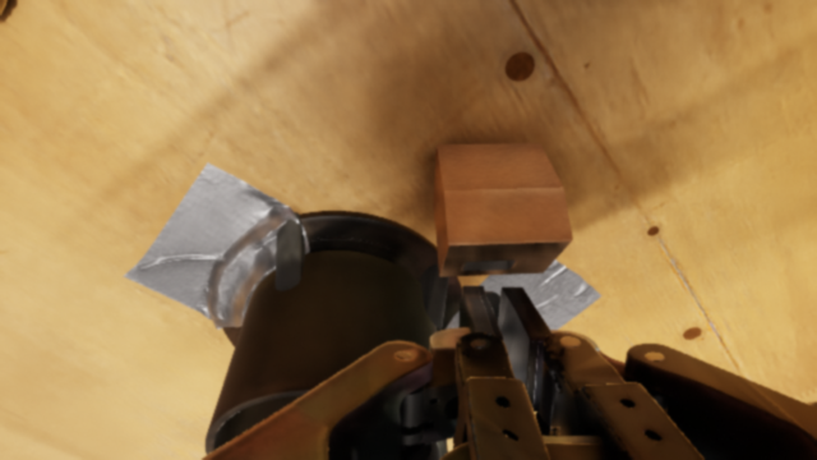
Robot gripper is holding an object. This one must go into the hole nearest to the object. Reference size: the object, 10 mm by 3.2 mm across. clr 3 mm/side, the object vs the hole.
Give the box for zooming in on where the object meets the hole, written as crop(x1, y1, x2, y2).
crop(400, 210, 530, 340)
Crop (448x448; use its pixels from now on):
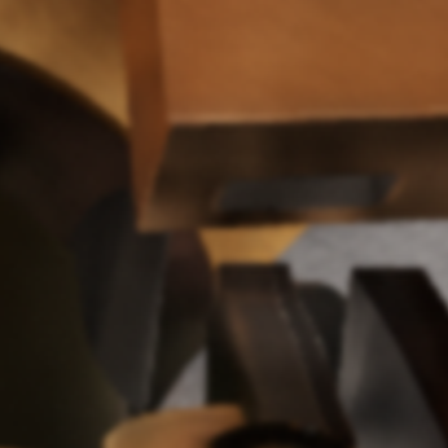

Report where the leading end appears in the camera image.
(304, 285)

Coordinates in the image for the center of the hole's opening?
(307, 192)

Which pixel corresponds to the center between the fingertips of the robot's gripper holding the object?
(309, 355)

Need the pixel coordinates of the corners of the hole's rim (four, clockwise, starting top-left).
(229, 180), (402, 173), (381, 204), (216, 210)

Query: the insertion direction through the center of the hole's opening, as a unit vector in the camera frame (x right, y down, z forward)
[-0.05, -0.92, 0.38]

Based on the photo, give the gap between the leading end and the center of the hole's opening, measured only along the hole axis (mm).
5

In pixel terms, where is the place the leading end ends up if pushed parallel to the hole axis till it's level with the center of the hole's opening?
(299, 236)

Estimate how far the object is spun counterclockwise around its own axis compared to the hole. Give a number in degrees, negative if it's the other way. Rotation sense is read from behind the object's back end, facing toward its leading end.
12

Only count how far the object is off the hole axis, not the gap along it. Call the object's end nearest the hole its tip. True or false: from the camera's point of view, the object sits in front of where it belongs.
False

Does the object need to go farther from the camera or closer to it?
Closer to the camera, by 14 mm.
